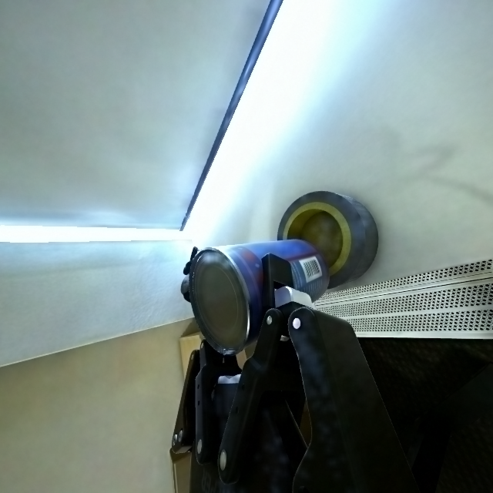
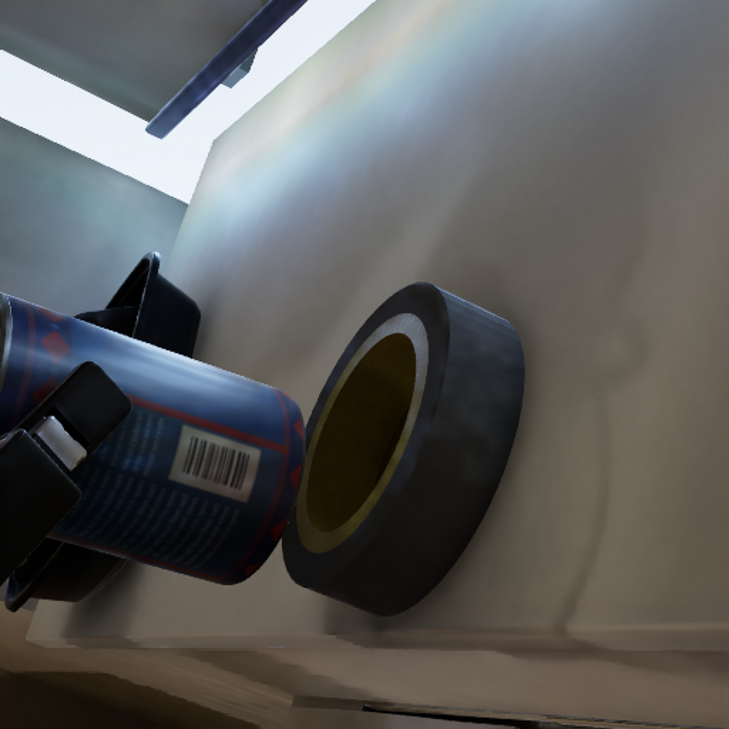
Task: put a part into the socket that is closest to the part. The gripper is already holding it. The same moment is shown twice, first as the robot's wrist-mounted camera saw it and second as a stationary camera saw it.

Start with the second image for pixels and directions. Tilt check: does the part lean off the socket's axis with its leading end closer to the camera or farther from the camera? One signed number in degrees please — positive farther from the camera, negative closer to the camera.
9.2

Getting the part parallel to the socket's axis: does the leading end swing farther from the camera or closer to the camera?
closer

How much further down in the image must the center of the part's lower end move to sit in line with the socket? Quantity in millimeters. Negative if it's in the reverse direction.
-33.8

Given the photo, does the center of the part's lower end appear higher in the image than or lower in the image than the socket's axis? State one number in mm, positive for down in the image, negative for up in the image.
33.8

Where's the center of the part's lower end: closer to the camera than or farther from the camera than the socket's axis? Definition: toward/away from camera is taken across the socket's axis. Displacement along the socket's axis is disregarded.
farther

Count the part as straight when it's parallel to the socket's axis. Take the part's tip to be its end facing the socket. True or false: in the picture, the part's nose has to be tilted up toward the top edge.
False
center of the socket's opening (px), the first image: (310, 241)
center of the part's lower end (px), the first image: (297, 270)
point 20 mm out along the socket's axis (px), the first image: (300, 241)
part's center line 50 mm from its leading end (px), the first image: (269, 280)
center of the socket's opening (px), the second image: (359, 431)
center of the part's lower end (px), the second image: (252, 487)
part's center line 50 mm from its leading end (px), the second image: (129, 448)
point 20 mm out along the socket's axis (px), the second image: (311, 410)
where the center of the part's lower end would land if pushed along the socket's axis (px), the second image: (320, 514)
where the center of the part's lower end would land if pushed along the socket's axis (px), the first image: (312, 268)

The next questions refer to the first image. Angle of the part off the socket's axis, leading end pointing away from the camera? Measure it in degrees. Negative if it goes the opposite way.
9.3

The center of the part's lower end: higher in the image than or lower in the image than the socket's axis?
lower

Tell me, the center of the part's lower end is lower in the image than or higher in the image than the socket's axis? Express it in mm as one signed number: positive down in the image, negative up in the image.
33.9
